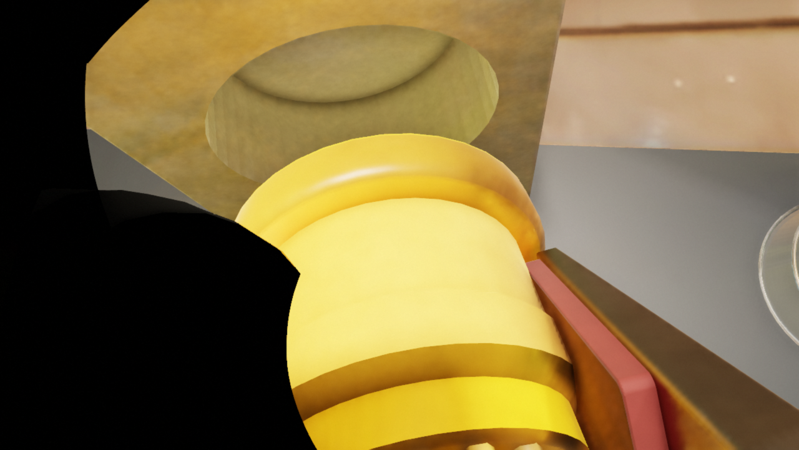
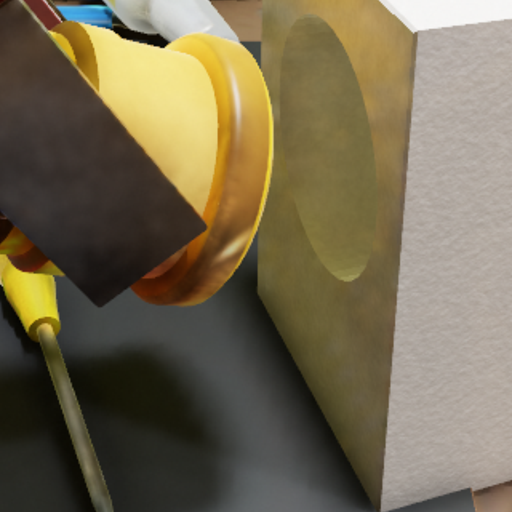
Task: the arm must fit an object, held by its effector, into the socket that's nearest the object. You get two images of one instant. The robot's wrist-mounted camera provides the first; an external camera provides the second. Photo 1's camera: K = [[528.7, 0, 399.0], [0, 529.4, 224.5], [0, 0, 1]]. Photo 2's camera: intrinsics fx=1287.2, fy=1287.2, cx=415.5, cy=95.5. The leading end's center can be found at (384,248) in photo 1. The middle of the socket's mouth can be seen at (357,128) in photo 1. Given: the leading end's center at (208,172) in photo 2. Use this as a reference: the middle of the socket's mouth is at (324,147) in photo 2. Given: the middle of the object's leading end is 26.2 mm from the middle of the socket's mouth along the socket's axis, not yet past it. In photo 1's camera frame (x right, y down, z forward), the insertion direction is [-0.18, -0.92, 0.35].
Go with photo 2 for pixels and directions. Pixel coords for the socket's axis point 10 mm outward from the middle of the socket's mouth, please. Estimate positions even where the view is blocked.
(280,154)
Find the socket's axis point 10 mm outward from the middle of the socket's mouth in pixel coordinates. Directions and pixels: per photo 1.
(365,171)
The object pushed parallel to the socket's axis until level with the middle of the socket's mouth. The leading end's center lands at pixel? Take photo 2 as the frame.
(325,153)
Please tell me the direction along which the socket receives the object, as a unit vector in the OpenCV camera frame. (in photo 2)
[0.91, -0.14, 0.40]
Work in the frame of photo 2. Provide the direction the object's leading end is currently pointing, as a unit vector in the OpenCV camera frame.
[0.79, 0.18, 0.58]
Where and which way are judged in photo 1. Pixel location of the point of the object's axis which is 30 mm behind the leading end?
(411,397)
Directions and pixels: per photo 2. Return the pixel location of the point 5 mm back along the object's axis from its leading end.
(187,168)
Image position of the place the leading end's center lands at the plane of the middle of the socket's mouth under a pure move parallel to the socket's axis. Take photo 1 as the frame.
(362,129)
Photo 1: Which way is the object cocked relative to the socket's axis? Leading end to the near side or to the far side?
far side
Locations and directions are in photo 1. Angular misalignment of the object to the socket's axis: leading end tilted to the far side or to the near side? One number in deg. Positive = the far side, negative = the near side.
22.2
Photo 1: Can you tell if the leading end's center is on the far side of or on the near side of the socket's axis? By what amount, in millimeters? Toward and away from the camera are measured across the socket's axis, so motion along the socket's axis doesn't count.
far side, 0.9 mm
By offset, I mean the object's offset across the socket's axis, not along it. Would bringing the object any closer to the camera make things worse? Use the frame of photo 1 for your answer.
No
